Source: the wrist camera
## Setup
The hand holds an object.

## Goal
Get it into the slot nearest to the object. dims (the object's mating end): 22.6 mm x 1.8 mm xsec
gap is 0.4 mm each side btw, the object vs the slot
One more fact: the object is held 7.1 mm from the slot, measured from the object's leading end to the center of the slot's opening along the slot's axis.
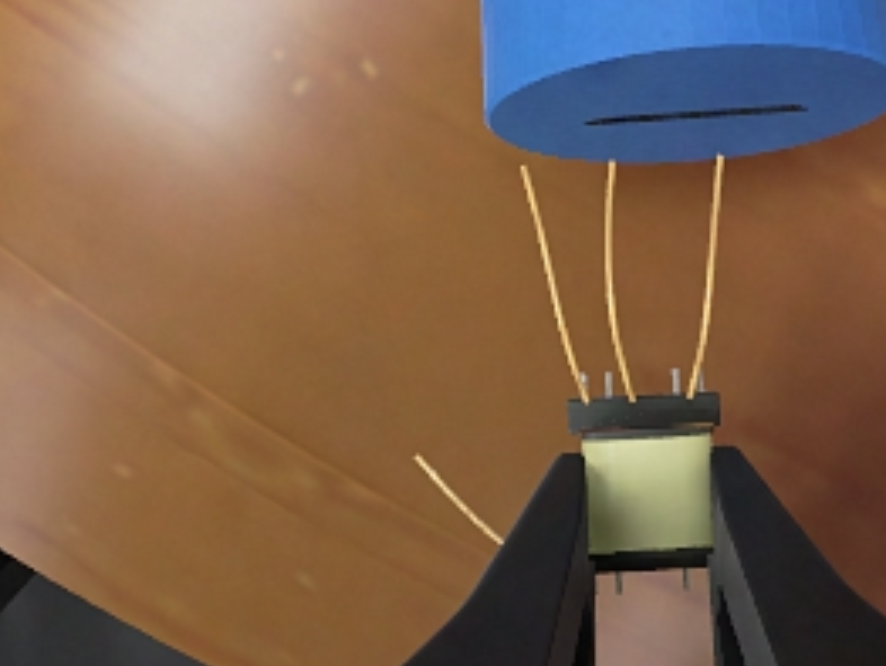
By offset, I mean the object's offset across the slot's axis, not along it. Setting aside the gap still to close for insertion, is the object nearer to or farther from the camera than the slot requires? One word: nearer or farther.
nearer
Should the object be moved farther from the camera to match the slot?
Yes
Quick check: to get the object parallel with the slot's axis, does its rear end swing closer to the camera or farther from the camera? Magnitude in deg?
1° closer
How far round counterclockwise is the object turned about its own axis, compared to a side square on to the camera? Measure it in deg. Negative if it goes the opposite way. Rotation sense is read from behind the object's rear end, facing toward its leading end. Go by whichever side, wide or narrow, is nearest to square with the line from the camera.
-1
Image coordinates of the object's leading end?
[622, 160]
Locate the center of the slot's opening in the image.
[697, 114]
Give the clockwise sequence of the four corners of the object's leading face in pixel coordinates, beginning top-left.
[524, 164], [718, 154], [718, 155], [525, 165]
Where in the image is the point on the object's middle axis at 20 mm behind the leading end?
[631, 340]
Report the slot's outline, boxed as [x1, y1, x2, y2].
[602, 107, 791, 123]
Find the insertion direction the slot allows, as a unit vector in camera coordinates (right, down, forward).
[-0.06, -0.97, 0.25]
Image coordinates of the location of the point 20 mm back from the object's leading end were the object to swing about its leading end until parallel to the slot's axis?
[633, 340]
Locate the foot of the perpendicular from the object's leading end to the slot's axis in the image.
[702, 171]
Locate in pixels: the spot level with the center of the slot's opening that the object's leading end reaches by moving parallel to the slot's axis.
[617, 98]
